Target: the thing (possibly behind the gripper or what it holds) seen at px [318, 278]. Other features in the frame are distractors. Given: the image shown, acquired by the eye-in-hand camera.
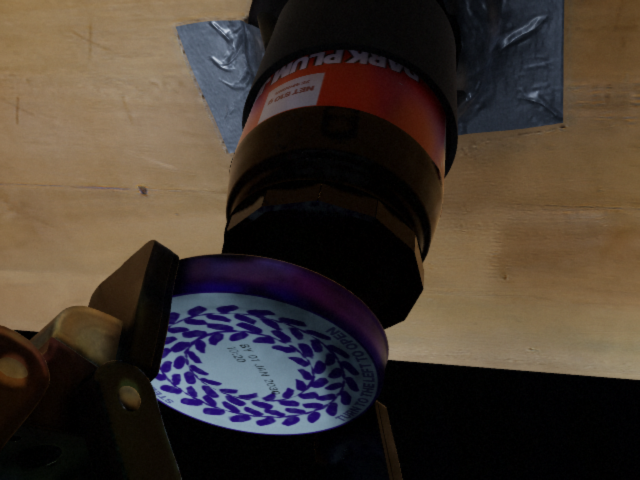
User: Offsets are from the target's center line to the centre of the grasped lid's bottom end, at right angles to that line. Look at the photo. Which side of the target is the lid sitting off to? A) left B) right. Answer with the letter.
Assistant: A
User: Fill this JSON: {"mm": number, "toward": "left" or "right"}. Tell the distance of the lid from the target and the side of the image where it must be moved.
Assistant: {"mm": 12.7, "toward": "right"}
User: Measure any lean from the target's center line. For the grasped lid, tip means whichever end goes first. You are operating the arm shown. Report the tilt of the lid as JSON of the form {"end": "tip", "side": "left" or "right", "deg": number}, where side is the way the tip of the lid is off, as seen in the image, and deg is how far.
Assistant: {"end": "tip", "side": "left", "deg": 2}
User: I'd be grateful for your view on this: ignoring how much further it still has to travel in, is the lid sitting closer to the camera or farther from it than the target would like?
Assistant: closer
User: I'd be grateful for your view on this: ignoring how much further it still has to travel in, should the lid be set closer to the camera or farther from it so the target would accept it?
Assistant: farther
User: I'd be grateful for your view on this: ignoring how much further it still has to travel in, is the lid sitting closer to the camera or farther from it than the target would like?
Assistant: closer
